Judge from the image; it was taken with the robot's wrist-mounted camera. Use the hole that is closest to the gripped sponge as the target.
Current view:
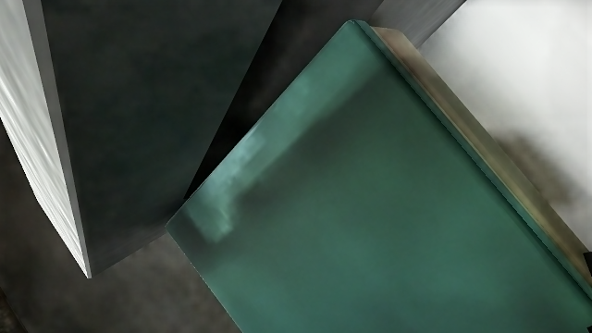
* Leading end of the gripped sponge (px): (260,138)
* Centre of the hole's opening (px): (278,98)
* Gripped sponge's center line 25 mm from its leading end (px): (326,222)
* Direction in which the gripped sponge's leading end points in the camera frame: [-0.62, -0.78, 0.07]
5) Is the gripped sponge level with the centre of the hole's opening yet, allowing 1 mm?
Yes
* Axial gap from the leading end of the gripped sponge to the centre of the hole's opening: 0.6 mm
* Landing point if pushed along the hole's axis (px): (259,136)
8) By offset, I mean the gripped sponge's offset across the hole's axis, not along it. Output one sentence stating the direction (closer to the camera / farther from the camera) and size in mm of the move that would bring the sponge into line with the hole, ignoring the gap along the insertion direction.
Move it 14.6 mm closer to the camera.
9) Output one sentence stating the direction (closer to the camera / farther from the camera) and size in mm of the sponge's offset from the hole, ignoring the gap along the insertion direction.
The sponge is 14.6 mm farther from the camera.
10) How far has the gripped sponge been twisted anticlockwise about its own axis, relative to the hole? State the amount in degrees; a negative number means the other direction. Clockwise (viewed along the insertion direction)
-14
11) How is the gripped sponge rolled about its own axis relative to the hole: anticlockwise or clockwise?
Clockwise
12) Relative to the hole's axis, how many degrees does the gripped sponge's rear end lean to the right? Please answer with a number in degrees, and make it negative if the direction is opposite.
1
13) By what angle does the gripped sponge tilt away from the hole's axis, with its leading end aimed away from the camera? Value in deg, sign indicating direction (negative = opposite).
-2
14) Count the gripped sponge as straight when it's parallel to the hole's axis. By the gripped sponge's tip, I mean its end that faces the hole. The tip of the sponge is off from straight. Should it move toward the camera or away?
away
